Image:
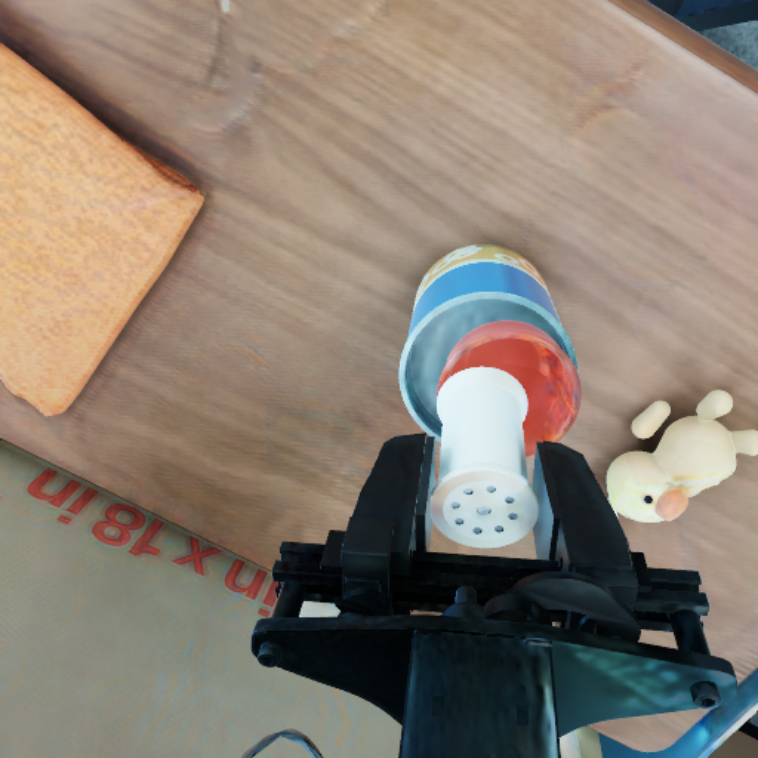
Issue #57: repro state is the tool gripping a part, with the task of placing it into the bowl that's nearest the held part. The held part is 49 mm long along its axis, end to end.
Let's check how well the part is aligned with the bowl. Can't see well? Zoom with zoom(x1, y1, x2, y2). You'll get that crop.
zoom(340, 250, 650, 560)
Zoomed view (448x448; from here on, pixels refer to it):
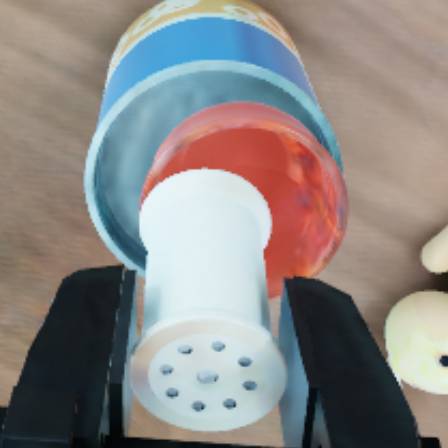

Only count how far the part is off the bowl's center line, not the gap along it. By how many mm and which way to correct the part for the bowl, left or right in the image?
8.7 mm right

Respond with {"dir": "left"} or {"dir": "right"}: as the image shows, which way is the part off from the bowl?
{"dir": "left"}

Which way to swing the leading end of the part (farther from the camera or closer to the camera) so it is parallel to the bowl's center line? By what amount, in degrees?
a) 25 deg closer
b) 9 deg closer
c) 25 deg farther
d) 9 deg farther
d

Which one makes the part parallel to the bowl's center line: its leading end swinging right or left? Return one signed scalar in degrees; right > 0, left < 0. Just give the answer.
-2

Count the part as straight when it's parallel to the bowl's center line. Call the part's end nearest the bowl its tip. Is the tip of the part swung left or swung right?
It's swung right.
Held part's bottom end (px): (204, 222)
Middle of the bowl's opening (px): (242, 215)
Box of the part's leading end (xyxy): [139, 168, 270, 273]
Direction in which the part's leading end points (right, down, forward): [0.11, -0.55, 0.83]
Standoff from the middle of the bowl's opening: 3.0 mm
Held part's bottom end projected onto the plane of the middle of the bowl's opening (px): (204, 217)
